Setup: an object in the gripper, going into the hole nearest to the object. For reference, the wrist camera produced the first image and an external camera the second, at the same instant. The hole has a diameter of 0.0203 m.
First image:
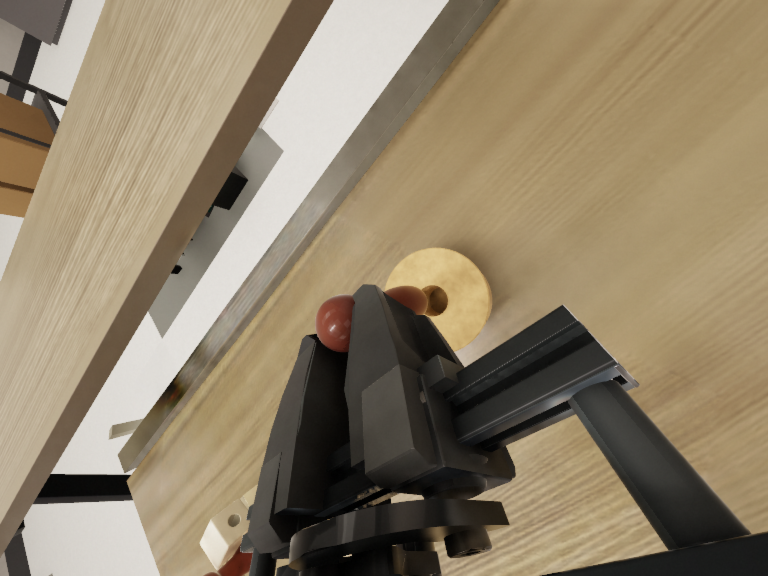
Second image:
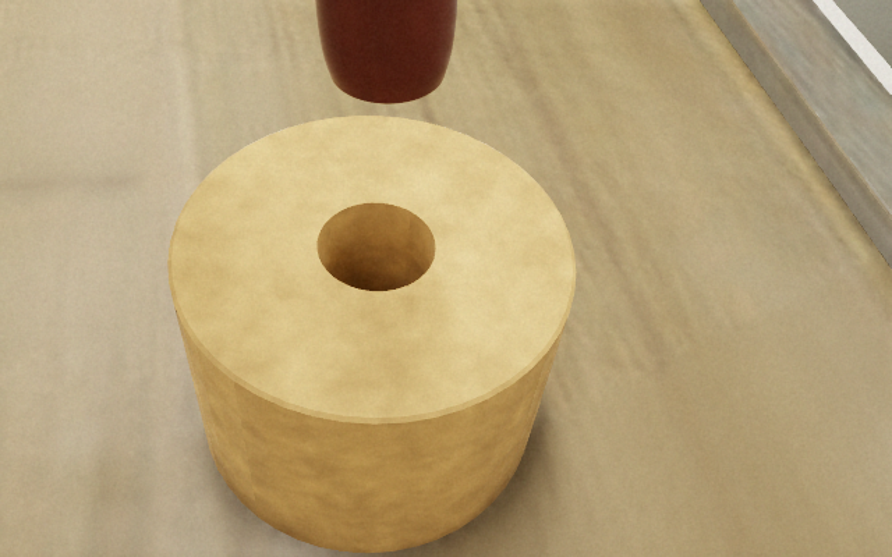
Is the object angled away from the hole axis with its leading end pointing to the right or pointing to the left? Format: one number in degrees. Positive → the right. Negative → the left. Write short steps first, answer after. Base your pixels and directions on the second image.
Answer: Leading end at [387, 73]
10 mm back along its center line: [386, 8]
If it were straight, that would be at [390, 12]
The difference has a component of 3.6 px to the left
At about 7.5 px/mm, that's 3.6 / 7.5 = 0.5 mm
Its tail end leans asin(0.5 / 10) = 3° that way, so its leading end points to the right
Answer: 3

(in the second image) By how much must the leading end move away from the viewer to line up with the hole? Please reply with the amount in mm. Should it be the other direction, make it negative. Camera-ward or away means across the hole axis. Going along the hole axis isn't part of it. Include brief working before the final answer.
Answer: The second image: leading end at [387, 73], hole at [376, 245]
The first image: leading end at [413, 302], hole at [432, 300]
Let g be the gap along the axis, d the offset away from the second image's camera, and s the offset to the right in the second image
s ≈ 0.5 mm
In the second image it looks 24.5 mm out along the axis: 0.66 g + 0.75 d = 24.5
In the first image it looks 9.9 mm out along the axis: 0.24 g + 0.85 d + 0.47 s = 9.9
Solving: g = 35.6 mm, d = 1.3 mm
Answer: -1.3

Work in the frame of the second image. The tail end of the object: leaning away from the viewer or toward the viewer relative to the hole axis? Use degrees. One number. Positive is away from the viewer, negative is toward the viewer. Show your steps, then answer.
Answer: Leading end at [387, 73]
10 mm back along its center line: [386, 8]
If it were straight, that would be at [390, 12]
The difference has a component of 3.5 px away from the viewer
At about 4.3 px/mm, that's 3.5 / 4.3 = 0.8 mm
Its tail end leans asin(0.8 / 10) = 5° that way, so its leading end points toward the viewer
Answer: 5
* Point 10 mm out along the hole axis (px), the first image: [428, 301]
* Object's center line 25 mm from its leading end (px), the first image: [393, 308]
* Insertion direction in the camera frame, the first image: [0.41, 0.03, 0.91]
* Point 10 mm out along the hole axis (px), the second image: [378, 204]
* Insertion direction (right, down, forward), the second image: [-0.09, 0.64, 0.77]
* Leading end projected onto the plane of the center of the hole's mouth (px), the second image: [380, 238]
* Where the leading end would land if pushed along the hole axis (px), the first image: [429, 301]
